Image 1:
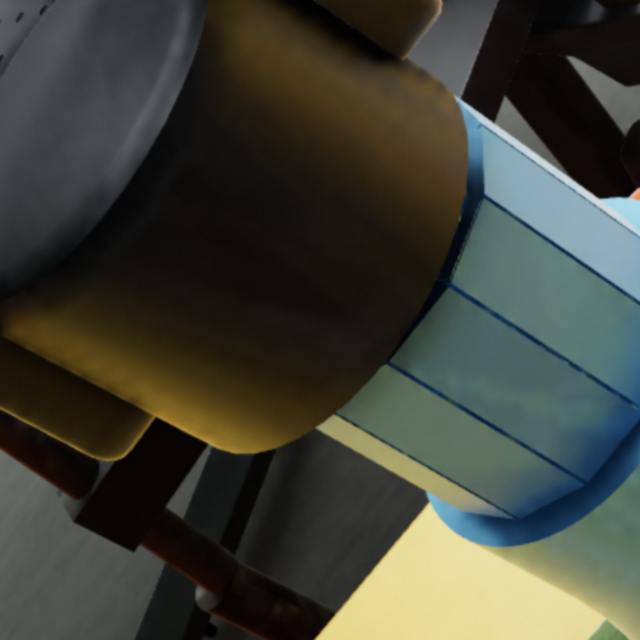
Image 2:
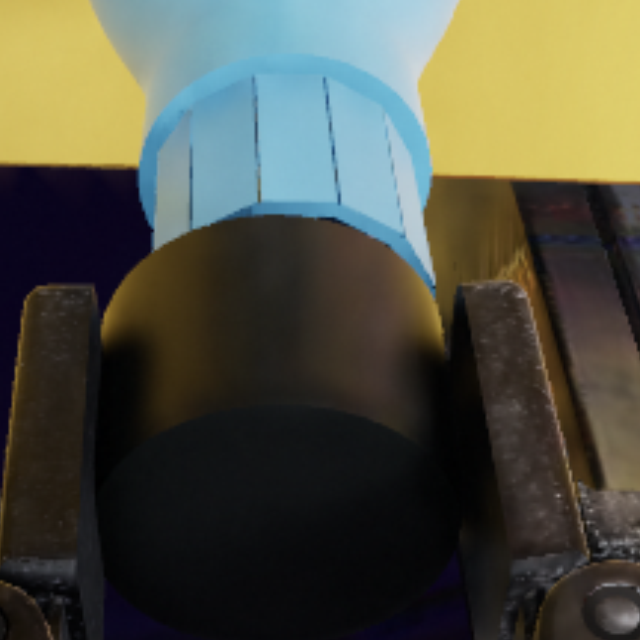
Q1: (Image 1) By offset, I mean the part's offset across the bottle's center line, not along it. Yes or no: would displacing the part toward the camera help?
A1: No

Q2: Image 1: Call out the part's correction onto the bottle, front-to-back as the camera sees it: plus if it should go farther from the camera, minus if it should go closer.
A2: +1.5 mm

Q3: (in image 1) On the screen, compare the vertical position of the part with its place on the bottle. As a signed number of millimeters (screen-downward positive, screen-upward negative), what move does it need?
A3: -2.8 mm
